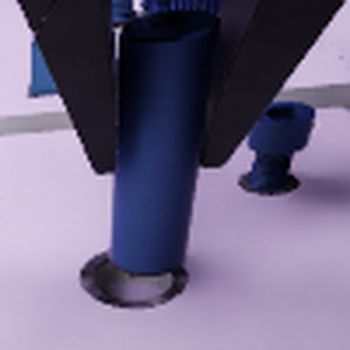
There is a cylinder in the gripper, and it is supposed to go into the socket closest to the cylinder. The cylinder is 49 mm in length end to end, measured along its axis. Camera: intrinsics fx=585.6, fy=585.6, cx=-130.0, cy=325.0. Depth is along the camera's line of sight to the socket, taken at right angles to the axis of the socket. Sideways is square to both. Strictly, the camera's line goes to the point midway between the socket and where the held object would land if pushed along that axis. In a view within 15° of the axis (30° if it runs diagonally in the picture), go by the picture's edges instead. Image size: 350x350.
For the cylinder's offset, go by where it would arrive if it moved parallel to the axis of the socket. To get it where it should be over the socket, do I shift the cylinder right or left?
left

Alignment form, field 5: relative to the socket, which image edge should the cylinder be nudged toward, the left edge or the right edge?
Left edge

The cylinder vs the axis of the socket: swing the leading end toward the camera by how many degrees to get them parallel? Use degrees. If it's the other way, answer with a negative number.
-1

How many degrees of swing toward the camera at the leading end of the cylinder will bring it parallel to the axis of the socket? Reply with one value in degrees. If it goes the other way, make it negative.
-1

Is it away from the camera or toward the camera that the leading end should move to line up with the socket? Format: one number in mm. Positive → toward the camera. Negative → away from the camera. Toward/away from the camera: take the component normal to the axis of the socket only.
+3.6

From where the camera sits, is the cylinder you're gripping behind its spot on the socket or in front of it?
Behind
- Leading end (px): [146, 257]
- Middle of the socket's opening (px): [132, 276]
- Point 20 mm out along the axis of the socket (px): [138, 198]
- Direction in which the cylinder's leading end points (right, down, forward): [0.22, 0.75, 0.63]
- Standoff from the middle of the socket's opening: 2.7 mm
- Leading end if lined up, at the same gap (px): [132, 266]
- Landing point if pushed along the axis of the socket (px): [145, 267]
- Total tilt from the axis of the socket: 1°
